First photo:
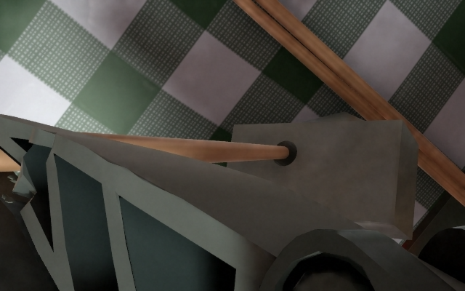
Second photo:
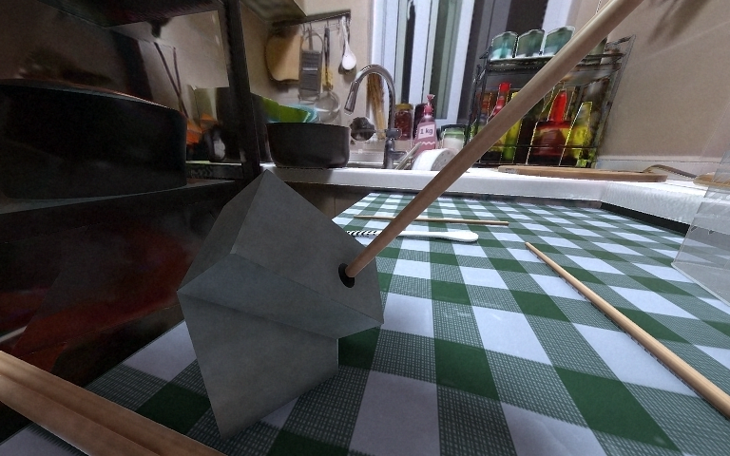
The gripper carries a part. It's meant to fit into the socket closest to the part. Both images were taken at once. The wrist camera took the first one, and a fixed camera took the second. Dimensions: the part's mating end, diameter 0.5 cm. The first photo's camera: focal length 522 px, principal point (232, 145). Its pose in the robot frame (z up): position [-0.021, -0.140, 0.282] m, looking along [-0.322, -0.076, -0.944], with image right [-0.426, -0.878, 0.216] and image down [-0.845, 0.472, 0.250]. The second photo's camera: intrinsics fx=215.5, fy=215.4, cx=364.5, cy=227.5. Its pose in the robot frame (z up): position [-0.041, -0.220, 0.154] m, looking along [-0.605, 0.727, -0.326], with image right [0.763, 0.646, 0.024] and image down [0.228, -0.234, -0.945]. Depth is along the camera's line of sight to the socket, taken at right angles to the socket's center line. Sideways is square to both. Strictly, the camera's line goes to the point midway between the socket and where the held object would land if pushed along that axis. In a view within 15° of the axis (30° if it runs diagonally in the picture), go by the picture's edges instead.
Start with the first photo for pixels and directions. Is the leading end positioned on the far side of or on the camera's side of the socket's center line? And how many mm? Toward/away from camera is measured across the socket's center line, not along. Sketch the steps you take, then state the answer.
The first photo: leading end at (284, 152), socket at (284, 153)
The second photo: leading end at (348, 274), socket at (346, 275)
Let g be the gap along the axis, d the offset away from the first photo's camera, and s the offset downward in the first photo
s ≈ -0.1 mm
In the first photo it looks 0.3 mm out along the axis: 0.52 g + 0.85 d = 0.3
In the second photo it looks 0.6 mm out along the axis: 0.84 g + 0.18 d + 0.51 s = 0.6
Solving: g = 0.8 mm, d = -0.1 mm
Answer: Camera's side, 0.1 mm
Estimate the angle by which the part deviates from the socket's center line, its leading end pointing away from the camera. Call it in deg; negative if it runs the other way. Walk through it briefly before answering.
Leading end at (284, 152)
50 mm back along its center line: (219, 151)
If it were straight, that would be at (209, 95)
The difference has a component of 35.4 px towards the camera
At about 2.82 px/mm, that's 35.4 / 2.82 = 12.6 mm
Its back end leans asin(12.6 / 50) = 15° that way, so its leading end points away from the camera
Answer: 15
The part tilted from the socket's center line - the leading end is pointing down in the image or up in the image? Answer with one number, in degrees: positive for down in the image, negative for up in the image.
-12
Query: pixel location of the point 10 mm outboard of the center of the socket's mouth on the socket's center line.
(272, 144)
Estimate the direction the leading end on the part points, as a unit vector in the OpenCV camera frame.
[0.44, 0.02, 0.90]
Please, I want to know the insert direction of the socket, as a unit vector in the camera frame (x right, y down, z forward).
[0.50, 0.33, 0.80]
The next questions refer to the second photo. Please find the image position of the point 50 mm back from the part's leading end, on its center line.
(451, 172)
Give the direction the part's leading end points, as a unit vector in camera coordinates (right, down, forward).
[-0.68, 0.70, 0.22]
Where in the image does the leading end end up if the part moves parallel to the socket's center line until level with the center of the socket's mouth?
(346, 275)
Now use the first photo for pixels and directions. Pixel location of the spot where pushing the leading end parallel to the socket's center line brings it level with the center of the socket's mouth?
(285, 153)
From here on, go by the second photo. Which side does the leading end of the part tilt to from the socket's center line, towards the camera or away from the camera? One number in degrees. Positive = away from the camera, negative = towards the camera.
-7
